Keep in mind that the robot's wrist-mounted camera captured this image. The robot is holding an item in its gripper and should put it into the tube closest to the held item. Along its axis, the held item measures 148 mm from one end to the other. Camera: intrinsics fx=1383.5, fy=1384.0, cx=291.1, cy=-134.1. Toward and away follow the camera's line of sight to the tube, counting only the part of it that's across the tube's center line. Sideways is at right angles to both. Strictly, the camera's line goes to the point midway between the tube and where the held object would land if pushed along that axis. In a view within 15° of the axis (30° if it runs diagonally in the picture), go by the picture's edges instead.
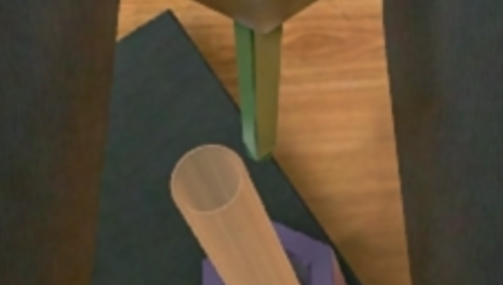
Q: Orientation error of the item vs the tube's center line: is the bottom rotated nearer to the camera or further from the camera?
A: Further
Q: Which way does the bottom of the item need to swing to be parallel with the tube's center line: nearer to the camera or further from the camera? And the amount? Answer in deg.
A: Nearer, 19°
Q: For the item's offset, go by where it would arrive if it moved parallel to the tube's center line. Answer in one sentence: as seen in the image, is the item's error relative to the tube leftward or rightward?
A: Its error is rightward.
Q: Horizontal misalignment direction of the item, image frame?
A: right
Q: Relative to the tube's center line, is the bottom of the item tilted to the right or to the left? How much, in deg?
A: Left, 3°
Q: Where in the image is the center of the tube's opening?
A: (207, 179)
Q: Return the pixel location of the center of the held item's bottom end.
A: (260, 148)
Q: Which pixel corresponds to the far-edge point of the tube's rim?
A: (195, 153)
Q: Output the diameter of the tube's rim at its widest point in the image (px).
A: 66 px
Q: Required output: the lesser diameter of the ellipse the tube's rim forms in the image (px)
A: 59 px
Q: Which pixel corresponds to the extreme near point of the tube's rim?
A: (220, 207)
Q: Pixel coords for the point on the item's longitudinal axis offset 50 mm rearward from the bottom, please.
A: (259, 88)
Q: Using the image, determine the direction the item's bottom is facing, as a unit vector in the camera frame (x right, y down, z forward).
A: [-0.02, 0.35, 0.94]
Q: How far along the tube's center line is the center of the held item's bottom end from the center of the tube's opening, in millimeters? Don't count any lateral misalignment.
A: 1.1 mm
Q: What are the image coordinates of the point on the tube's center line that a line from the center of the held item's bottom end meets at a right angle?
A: (206, 177)
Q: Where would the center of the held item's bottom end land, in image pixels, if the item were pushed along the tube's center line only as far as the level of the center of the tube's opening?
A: (261, 151)
